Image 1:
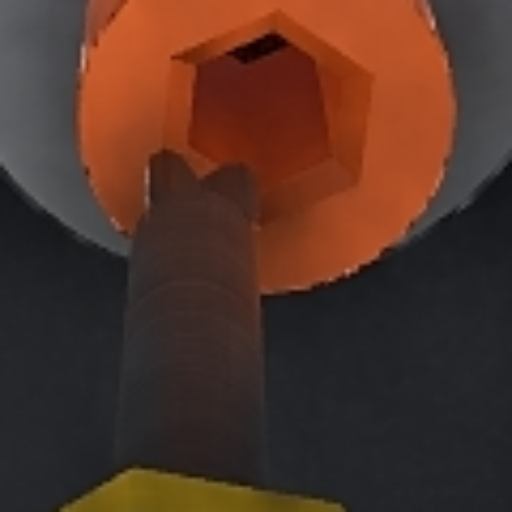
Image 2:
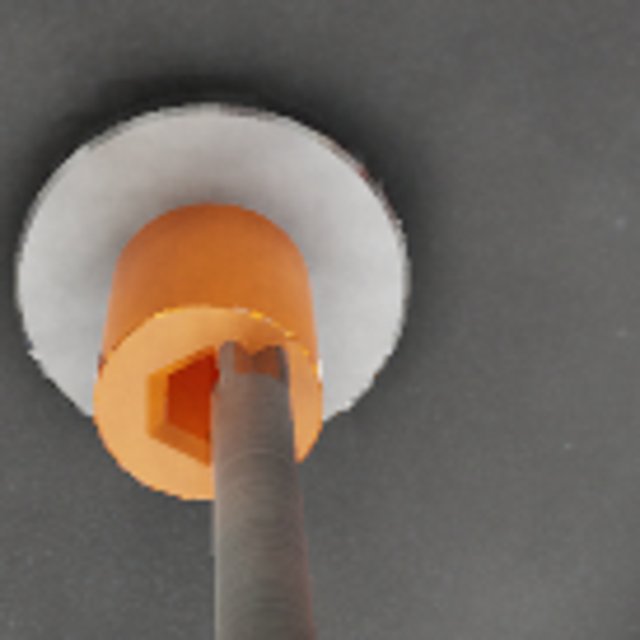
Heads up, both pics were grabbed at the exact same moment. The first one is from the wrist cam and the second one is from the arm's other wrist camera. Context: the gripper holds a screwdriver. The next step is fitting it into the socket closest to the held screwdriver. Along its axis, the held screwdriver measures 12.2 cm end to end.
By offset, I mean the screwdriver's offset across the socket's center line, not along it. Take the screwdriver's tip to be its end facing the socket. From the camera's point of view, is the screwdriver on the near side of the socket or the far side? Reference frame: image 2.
The near side.

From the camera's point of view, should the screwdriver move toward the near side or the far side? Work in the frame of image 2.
Toward the far side.

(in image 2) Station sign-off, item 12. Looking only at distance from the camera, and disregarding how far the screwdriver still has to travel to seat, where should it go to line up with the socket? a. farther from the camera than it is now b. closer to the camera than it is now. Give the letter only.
a

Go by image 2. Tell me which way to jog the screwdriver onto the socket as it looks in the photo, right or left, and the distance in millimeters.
Left, 4.9 millimeters

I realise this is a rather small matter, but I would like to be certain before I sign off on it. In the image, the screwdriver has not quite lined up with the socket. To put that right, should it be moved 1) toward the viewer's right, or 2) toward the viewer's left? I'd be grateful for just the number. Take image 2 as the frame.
2
